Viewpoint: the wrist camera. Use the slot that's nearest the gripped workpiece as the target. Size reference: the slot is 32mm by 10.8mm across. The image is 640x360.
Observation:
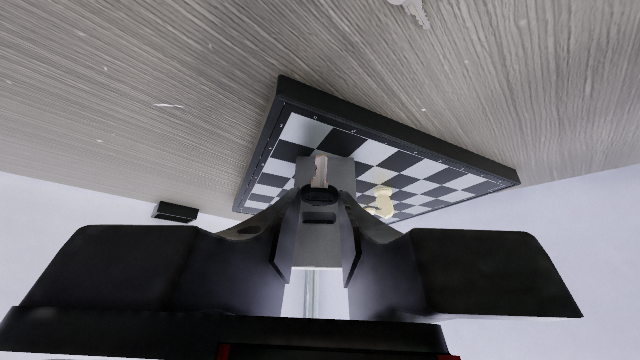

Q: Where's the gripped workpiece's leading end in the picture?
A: [319, 202]
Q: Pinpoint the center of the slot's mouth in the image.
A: [318, 217]
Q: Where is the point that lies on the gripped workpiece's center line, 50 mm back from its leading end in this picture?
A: [319, 169]
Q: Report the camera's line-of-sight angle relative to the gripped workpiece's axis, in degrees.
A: 21 degrees
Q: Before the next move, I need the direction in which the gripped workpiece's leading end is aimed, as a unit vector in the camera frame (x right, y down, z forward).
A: [-0.01, 0.46, 0.89]
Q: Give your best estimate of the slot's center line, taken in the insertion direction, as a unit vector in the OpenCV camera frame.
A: [-0.01, 0.43, 0.90]
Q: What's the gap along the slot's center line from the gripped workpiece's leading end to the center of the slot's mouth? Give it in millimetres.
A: Hard to tell at this size: probably 16 to 36 mm. A closer look would settle it.
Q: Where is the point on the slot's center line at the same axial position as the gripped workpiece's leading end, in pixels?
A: [318, 205]
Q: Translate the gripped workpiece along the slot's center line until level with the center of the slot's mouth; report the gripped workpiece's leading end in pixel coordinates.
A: [318, 215]
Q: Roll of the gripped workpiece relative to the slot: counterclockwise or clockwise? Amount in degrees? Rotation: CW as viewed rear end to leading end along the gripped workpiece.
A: Clockwise, 2 degrees
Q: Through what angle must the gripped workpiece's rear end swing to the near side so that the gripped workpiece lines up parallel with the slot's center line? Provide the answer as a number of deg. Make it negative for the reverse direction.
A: 1
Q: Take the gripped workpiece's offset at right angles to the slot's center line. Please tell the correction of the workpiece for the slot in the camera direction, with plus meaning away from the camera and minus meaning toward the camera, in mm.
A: -2 mm
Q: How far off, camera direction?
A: 2 mm too far from the camera.
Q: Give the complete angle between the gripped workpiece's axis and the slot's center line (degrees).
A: 1 degree
